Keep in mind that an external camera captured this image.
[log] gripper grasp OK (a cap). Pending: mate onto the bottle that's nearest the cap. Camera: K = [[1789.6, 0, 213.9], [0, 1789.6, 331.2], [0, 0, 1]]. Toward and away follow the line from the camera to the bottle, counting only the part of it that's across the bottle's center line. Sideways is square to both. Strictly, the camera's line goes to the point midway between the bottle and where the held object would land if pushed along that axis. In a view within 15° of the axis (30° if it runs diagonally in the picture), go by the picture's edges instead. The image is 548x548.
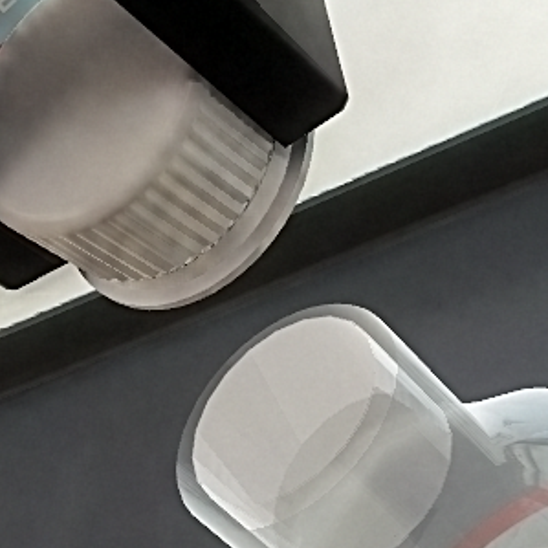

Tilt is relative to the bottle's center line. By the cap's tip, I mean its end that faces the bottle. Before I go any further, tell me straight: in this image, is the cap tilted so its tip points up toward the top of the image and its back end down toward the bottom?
Yes
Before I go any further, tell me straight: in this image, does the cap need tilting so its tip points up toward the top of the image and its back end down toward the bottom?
No
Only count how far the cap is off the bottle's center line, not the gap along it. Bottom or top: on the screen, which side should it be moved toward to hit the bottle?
bottom
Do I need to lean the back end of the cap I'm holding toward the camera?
No.
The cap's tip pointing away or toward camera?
away
